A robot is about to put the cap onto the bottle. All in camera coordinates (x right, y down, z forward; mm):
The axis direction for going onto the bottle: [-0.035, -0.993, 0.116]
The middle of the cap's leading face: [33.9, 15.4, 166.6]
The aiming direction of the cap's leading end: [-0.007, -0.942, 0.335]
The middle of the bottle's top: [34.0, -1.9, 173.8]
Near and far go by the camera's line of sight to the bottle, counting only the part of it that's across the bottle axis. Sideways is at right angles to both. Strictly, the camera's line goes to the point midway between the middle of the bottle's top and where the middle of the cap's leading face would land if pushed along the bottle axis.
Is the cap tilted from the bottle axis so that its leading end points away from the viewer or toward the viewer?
Away

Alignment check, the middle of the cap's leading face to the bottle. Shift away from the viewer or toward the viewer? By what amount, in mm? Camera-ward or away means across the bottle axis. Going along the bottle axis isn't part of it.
5 mm away

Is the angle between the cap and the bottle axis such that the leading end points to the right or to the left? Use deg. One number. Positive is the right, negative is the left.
-1

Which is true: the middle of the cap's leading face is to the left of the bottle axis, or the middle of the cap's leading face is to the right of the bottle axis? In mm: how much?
0 mm
